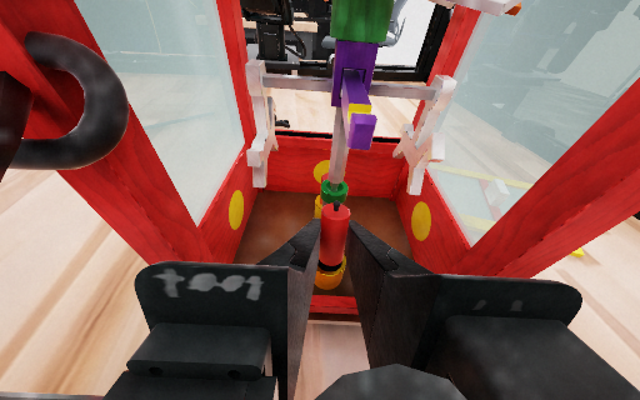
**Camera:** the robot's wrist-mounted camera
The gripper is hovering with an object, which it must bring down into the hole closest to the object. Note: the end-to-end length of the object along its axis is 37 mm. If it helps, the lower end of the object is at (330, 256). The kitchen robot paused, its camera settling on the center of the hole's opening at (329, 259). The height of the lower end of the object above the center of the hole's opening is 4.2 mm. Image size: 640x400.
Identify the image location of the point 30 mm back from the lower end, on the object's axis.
(335, 213)
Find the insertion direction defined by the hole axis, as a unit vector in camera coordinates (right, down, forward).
[-0.06, 0.72, 0.69]
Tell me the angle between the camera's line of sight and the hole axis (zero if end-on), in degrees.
31°
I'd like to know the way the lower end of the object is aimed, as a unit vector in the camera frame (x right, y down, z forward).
[-0.06, 0.85, 0.53]
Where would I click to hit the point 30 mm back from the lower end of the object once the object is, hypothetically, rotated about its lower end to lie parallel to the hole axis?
(336, 222)
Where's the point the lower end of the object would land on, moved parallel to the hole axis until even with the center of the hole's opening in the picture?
(329, 260)
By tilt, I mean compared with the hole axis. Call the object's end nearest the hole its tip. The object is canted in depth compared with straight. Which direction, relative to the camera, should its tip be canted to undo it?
Away from the camera
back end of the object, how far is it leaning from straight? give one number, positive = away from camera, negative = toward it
+12°
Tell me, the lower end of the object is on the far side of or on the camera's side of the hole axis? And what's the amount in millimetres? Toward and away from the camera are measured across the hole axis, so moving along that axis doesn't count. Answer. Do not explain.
camera's side, 0.8 mm
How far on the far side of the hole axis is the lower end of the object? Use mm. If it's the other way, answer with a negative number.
-0.8
